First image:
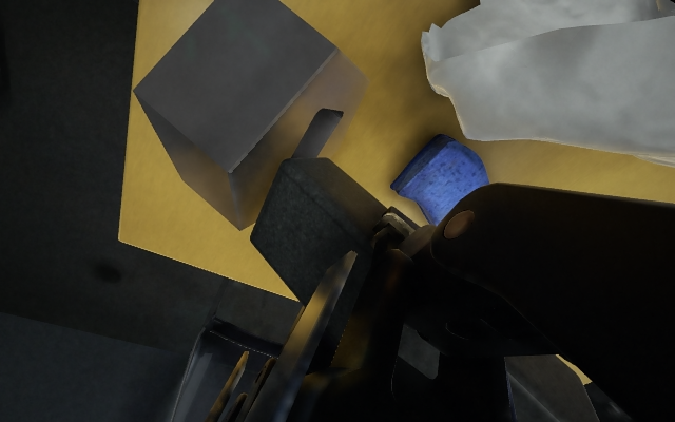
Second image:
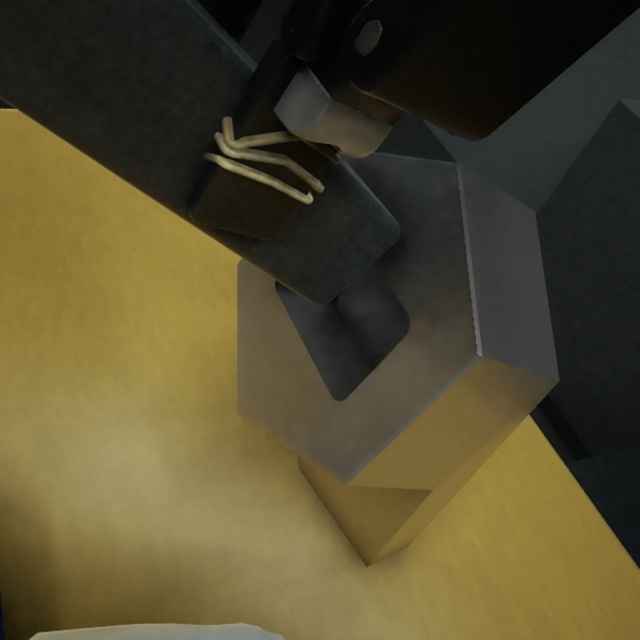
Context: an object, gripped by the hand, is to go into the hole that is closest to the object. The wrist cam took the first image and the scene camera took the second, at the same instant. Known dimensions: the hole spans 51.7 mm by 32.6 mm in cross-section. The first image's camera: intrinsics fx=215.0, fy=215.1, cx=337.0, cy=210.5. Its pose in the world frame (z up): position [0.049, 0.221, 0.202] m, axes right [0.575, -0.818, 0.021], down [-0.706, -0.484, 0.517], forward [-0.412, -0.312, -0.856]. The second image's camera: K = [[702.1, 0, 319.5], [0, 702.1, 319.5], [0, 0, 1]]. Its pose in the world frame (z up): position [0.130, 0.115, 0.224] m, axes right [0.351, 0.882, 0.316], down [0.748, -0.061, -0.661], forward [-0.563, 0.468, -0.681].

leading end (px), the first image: [285, 196]
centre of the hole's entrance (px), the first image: [307, 155]
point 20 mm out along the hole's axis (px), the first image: [336, 180]
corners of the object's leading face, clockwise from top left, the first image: [280, 155], [325, 155], [289, 222], [246, 237]
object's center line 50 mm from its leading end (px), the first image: [358, 271]
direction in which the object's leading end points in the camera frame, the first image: [-0.69, -0.66, 0.29]
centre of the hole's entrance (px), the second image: [335, 301]
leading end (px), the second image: [323, 219]
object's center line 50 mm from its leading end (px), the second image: [216, 126]
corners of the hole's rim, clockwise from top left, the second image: [334, 204], [416, 326], [337, 407], [271, 281]
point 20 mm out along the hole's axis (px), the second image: [285, 285]
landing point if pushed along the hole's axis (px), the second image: [338, 226]
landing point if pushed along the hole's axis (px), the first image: [276, 188]
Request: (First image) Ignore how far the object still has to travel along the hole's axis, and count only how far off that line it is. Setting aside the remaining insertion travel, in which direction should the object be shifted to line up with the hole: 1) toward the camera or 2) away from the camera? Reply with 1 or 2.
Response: 2
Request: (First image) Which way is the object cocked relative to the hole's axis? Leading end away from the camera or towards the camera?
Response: away
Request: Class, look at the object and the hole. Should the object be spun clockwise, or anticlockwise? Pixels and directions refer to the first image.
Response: clockwise
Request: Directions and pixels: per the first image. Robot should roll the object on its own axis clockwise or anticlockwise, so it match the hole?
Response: clockwise
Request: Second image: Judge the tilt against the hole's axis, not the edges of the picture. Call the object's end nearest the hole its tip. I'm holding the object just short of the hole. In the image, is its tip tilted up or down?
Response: Down
